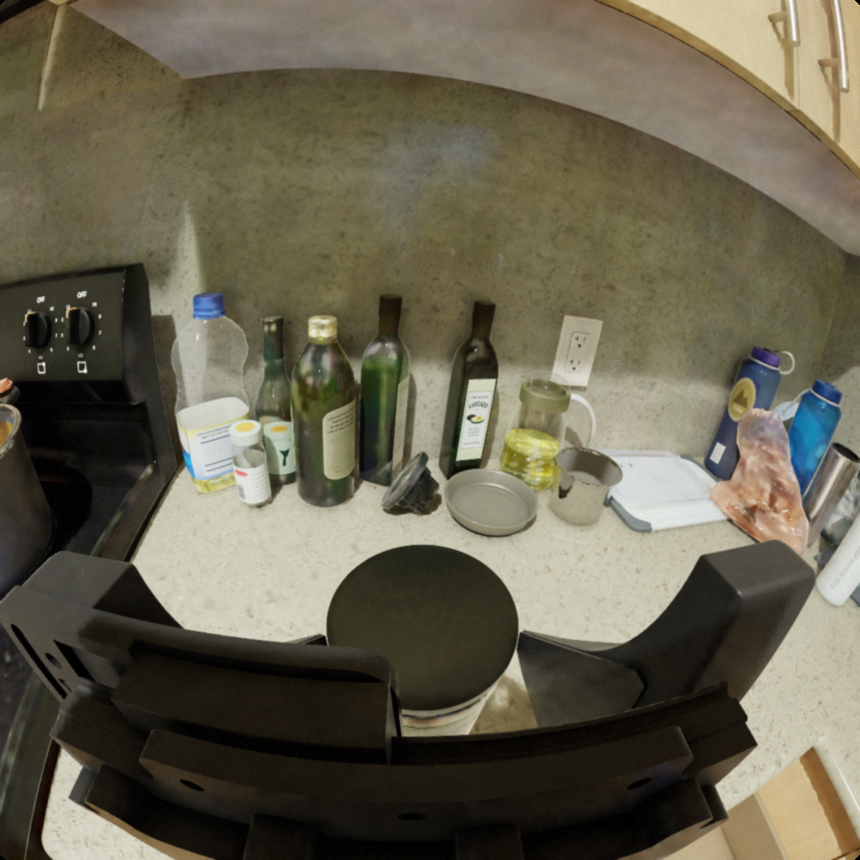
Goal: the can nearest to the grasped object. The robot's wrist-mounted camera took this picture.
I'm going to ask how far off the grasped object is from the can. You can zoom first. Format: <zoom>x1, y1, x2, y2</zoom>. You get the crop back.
<zoom>260, 470, 620, 830</zoom>
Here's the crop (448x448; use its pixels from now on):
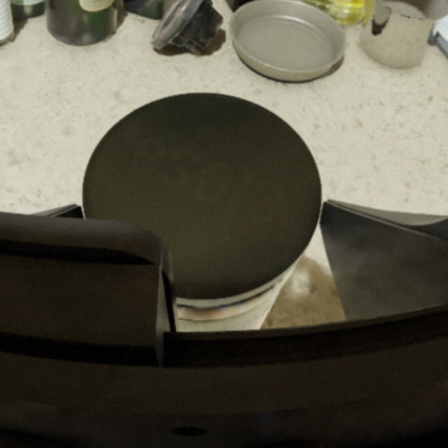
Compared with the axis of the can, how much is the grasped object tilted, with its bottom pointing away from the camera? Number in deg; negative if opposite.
8
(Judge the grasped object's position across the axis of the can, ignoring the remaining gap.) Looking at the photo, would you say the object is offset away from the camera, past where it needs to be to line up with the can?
Yes
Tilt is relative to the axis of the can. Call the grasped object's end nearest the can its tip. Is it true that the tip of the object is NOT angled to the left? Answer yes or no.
yes
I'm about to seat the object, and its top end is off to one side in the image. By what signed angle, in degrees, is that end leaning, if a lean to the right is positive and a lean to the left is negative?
-4°
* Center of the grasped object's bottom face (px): (202, 196)
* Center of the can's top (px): (199, 212)
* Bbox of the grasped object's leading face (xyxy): [86, 105, 318, 305]
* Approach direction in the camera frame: [-0.10, 0.87, 0.48]
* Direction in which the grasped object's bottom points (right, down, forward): [-0.01, 0.81, 0.59]
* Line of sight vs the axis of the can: 33°
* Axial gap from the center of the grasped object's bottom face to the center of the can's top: 0.008 m
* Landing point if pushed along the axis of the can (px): (199, 209)
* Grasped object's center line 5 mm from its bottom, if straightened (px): (203, 187)
